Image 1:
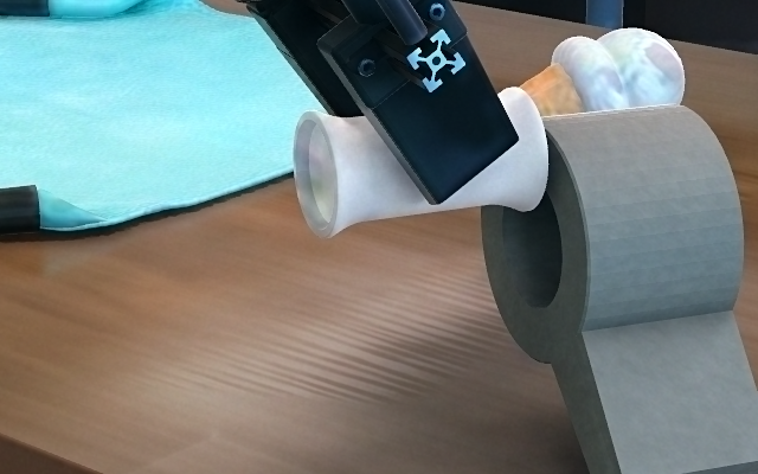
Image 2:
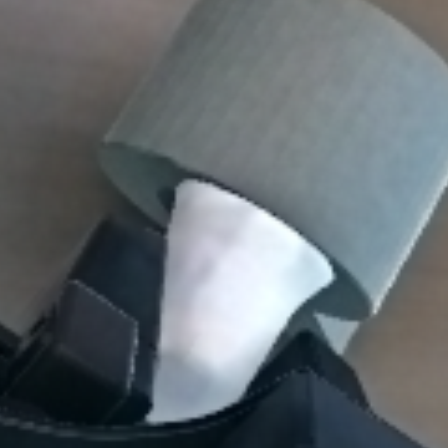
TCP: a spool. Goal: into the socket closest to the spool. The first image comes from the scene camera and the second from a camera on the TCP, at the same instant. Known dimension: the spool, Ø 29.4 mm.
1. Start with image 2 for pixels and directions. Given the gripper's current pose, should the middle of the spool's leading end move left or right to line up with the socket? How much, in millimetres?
Left, 2.9 mm
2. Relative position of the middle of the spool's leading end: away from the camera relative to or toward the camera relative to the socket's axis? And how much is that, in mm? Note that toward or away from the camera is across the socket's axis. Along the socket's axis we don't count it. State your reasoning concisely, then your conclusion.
Image 2: leading end at (256, 229), socket at (232, 238)
Image 1: leading end at (521, 149), socket at (531, 242)
Let g be the gap along the axis, d the offset away from image 2's camera, and s the offset to the right in image 2
s ≈ 2.9 mm
In image 2 it looks -3.3 mm out along the axis: 0.98 g + 0.21 d = -3.3
In image 1 it looks -22.0 mm across the axis (down is positive): 1.0 d + 0.06 s = -22.0
Solving: g = 1.4 mm, d = -22.2 mm
So: Toward, 22.2 mm
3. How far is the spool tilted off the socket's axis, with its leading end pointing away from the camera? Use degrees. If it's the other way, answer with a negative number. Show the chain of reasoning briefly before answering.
If it were straight, the spool would be seen about 77° from end-on
It's seen about 78° from end-on
Its back end leans 78 - 77 = 1° away from the camera, so its leading end points toward the camera
So: -1
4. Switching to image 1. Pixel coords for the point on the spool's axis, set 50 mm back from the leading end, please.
(323, 173)
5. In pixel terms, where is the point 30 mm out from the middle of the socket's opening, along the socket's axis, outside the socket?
(415, 256)
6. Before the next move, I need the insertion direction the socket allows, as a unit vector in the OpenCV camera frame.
[0.93, -0.11, 0.36]
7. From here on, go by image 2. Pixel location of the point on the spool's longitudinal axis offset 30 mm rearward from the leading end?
(159, 385)
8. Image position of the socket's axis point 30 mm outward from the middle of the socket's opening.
(145, 378)
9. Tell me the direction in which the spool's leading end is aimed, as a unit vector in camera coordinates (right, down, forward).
[0.53, -0.82, 0.24]
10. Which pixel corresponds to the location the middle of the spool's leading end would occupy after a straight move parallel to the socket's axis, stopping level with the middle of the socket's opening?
(261, 222)
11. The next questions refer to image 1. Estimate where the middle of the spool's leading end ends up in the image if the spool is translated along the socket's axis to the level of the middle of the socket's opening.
(527, 148)
